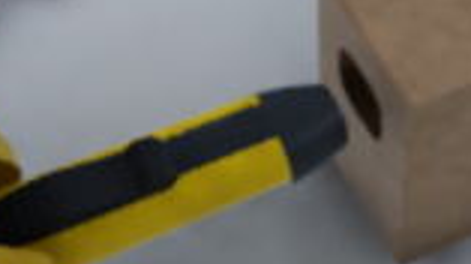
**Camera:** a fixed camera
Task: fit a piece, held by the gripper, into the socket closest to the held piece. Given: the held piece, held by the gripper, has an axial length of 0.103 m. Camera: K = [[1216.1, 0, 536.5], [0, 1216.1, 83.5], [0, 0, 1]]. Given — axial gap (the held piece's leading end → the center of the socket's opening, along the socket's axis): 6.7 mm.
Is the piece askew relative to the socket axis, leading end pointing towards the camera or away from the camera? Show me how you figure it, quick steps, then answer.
If it were straight, the piece would be seen about 75° from end-on
It's seen about 80° from end-on
Its back end leans 80 - 75 = 5° away from the camera, so its leading end points towards the camera
Final answer: towards

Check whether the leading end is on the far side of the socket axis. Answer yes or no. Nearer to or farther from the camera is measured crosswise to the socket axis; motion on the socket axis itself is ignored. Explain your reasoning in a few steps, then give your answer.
Leading end at [337, 113], socket at [359, 94]
Gap along the axis ≈ 6.7 mm
Pushed straight in, it lands at [378, 98]
Its miss has a component of 15.9 px towards the camera
Scale that way ≈ 1.88 px/mm
Offset = 15.9 / 1.88 = 8.5 mm
Final answer: no

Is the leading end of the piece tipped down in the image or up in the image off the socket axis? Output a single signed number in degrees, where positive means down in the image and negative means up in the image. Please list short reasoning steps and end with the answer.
Leading end at [337, 113]
30 mm back along its center line: [142, 191]
If it were straight, that would be at [141, 184]
The difference has a component of 7.1 px down in the image
At about 7.08 px/mm, that's 7.1 / 7.08 = 1.0 mm
Its back end leans asin(1.0 / 30) = 2° that way, so its leading end points up in the image
Final answer: -2
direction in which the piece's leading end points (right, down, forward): [0.87, -0.36, 0.33]
